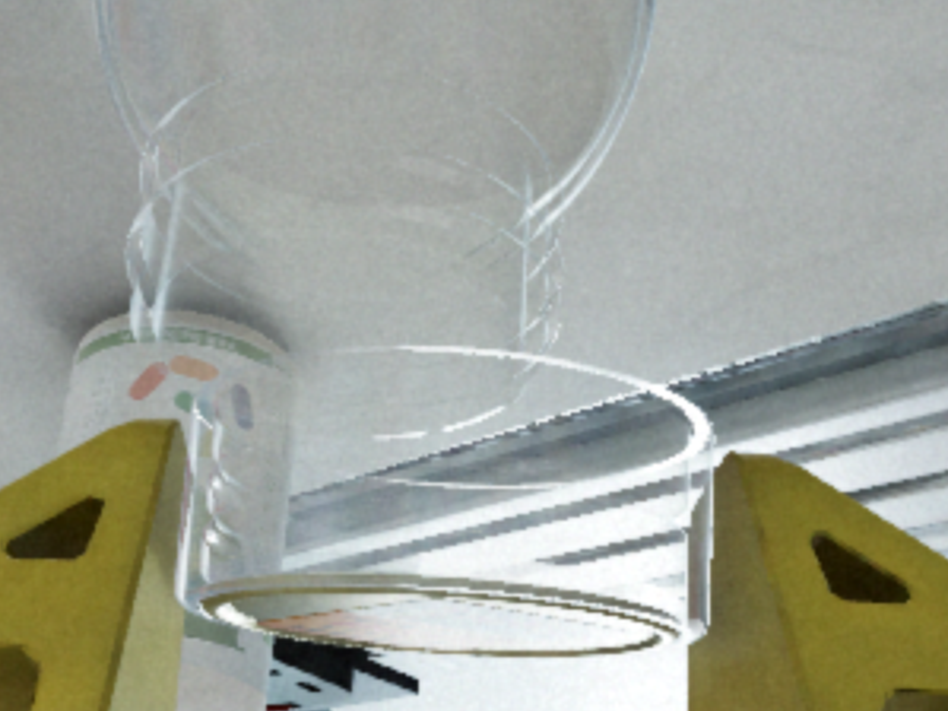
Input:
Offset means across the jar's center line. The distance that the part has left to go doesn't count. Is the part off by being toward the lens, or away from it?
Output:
Toward the lens, 3.2 mm.

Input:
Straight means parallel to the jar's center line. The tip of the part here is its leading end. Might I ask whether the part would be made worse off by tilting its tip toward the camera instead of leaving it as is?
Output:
Yes

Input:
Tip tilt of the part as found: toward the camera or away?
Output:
As found, the tip is tilted 11.0° toward the camera.

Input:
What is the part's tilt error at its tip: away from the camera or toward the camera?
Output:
The tip is off by 11.0° toward the camera.

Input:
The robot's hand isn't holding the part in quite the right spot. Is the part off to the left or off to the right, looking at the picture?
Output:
It's off to the right.
